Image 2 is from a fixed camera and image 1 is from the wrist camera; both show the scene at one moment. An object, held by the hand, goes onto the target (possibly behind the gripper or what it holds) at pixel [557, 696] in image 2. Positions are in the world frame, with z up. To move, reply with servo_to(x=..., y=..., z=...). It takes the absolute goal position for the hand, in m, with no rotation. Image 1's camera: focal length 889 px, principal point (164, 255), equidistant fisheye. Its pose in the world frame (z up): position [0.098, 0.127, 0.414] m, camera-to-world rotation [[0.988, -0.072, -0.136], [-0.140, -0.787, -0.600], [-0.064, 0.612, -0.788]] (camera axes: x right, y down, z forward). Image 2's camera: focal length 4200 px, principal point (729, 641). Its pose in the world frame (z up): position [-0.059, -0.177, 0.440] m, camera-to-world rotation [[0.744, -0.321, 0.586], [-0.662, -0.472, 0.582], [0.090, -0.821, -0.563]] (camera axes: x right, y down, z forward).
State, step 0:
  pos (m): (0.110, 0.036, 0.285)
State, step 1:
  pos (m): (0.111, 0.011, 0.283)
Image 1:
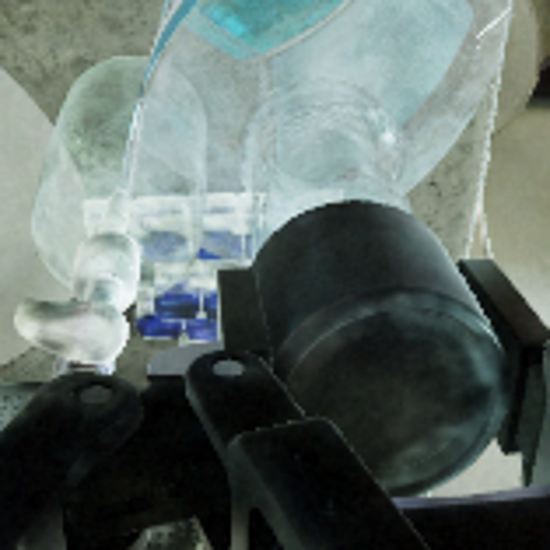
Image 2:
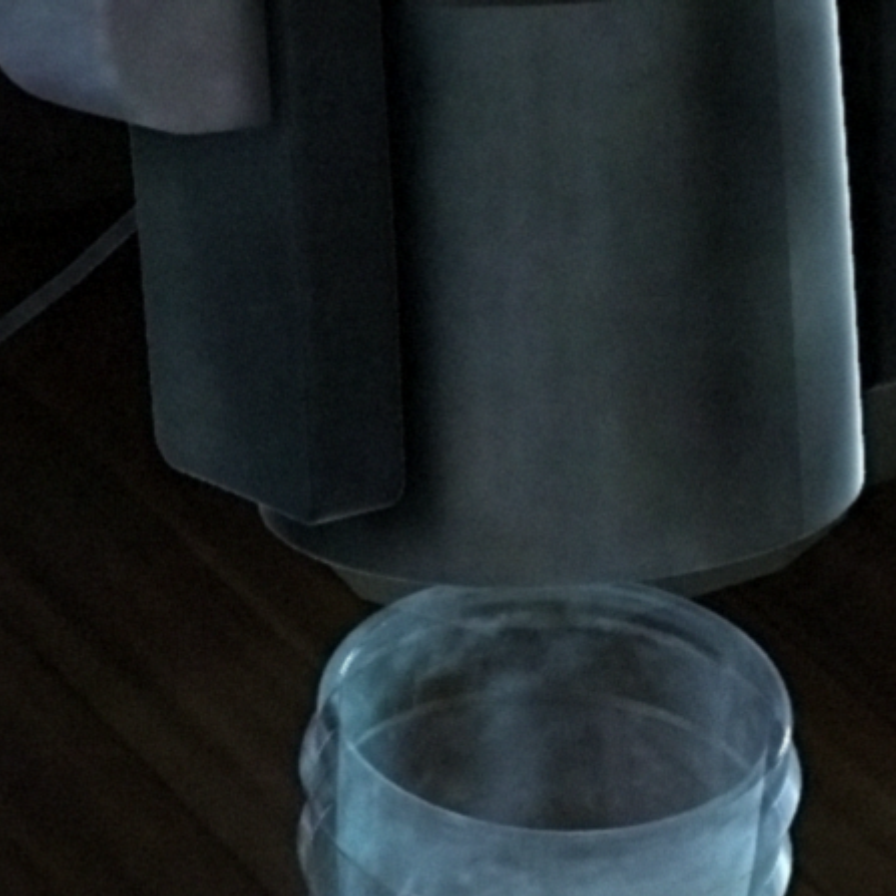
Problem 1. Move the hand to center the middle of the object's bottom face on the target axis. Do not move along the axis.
servo_to(x=0.110, y=0.008, z=0.283)
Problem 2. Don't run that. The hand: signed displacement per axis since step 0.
(0.001, -0.025, -0.002)
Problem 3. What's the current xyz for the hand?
(0.111, 0.011, 0.283)
